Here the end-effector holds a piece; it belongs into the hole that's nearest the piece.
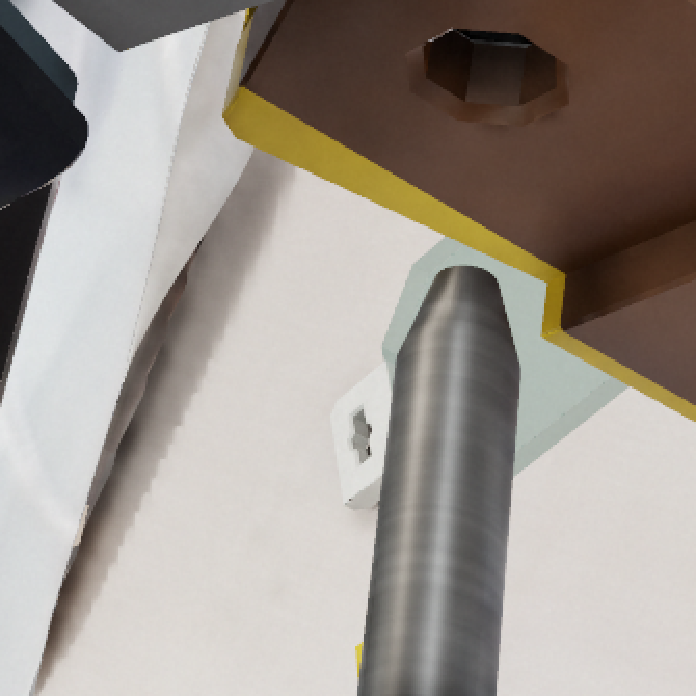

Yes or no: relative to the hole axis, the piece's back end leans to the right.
yes
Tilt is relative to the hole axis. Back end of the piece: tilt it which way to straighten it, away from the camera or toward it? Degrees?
Away from the camera, 7°
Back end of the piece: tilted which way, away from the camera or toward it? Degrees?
Toward the camera, 7°
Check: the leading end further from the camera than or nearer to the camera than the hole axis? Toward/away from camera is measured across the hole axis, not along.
further
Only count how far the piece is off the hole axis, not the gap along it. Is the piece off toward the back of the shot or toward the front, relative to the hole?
Toward the back
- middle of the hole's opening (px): (488, 77)
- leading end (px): (466, 280)
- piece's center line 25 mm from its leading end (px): (428, 680)
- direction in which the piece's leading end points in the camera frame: [0.06, -0.79, 0.60]
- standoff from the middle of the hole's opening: 8.1 mm
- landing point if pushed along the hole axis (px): (483, 161)
